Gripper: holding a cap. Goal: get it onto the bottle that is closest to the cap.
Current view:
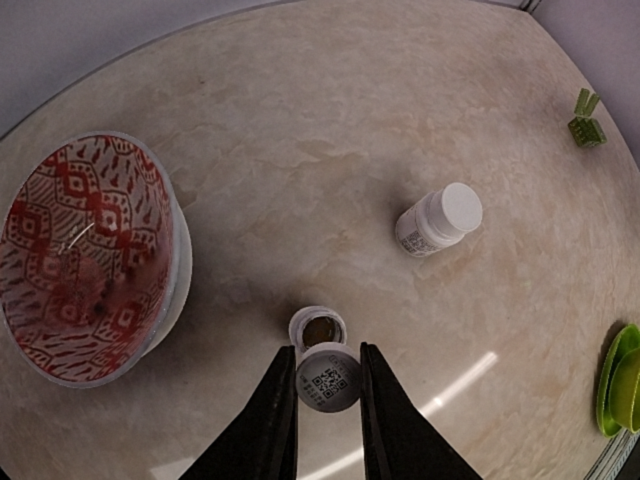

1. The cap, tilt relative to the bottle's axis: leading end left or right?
Right

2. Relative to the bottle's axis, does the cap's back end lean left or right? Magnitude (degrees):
10.4° left

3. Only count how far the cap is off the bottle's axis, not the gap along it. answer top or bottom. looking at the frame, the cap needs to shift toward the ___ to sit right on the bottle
top

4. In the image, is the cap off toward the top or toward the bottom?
Bottom

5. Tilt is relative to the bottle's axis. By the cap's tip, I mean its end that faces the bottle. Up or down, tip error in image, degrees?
Up 5.1°

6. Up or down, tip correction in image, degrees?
Down 5.1°
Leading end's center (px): (330, 373)
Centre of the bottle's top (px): (323, 337)
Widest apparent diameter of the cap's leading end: 67 px
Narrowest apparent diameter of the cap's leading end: 61 px
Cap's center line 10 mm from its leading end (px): (329, 381)
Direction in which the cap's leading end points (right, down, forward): [0.05, 0.15, 0.99]

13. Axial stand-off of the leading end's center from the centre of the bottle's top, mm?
Unclear from nearly end-on: roughly 17 to 32 mm. A side view would settle it.
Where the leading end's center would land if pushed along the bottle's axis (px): (322, 364)
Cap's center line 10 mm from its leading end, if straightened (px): (334, 379)
